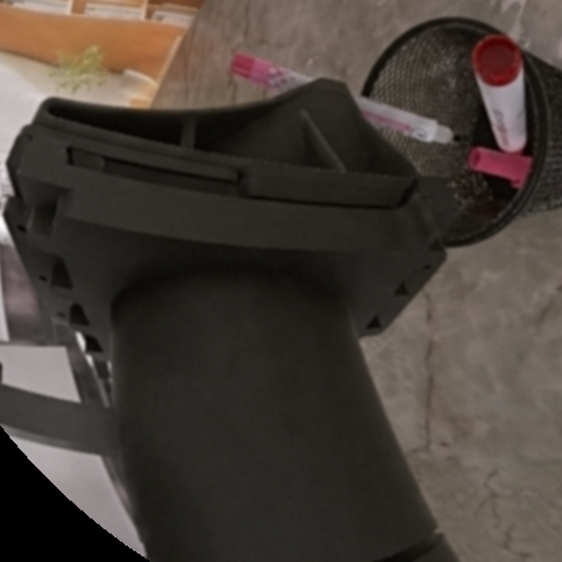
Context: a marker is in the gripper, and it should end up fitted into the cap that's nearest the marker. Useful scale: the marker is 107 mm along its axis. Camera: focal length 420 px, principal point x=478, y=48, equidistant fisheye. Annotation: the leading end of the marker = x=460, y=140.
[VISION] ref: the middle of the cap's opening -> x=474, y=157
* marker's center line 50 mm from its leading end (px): x=359, y=108
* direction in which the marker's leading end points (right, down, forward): [0.84, 0.35, 0.41]
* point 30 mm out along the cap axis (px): x=417, y=143
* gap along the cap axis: 9.4 mm
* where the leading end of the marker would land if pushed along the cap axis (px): x=477, y=144
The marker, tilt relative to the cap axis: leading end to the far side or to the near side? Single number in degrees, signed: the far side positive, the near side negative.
-2
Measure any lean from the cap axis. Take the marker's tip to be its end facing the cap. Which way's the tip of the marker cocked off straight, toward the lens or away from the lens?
Toward
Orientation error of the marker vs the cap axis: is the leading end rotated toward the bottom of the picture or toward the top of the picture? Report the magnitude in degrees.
down, 1°
